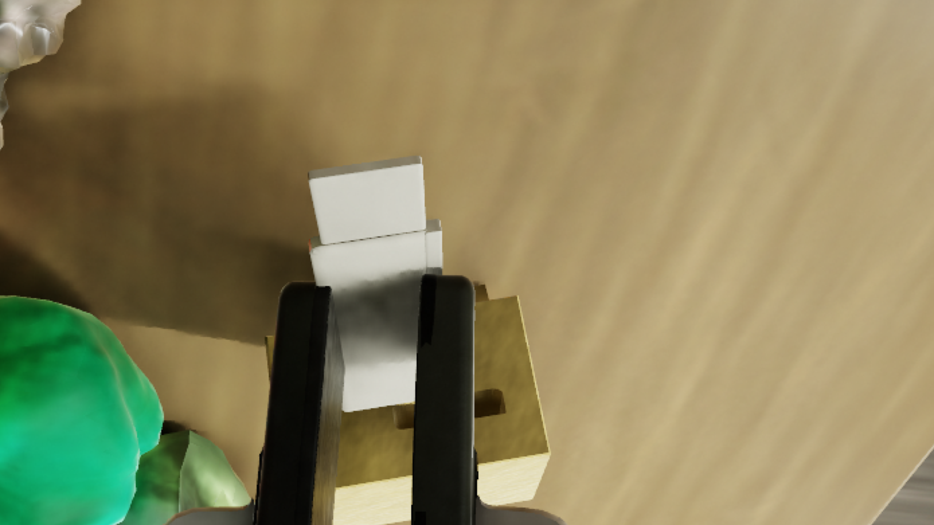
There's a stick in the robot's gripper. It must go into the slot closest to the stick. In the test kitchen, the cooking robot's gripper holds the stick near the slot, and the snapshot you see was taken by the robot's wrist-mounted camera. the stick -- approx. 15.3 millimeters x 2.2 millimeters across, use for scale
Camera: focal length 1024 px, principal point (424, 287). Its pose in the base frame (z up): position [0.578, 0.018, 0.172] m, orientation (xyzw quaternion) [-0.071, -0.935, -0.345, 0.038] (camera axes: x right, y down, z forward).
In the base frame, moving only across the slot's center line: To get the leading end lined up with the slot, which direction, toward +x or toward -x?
-x
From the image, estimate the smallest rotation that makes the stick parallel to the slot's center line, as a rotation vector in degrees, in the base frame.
[-11, 1, 2]
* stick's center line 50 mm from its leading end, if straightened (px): (360, 282)
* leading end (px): (392, 400)
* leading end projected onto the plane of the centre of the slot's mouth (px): (394, 410)
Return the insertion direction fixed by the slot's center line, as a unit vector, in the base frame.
[0.00, 0.88, -0.48]
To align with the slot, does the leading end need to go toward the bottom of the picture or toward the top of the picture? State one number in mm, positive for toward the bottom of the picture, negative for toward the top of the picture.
0.0
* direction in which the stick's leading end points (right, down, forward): [0.02, 0.53, 0.85]
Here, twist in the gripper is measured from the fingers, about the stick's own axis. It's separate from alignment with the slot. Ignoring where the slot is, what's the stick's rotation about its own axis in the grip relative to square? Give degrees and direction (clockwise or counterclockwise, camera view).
11° counterclockwise
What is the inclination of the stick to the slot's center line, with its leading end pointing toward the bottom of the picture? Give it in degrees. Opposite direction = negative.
+11
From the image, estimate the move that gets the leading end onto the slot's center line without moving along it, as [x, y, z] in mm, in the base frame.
[-8.3, 0.6, 1.1]
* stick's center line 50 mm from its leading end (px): (370, 200)
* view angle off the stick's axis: 26°
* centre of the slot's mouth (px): (448, 409)
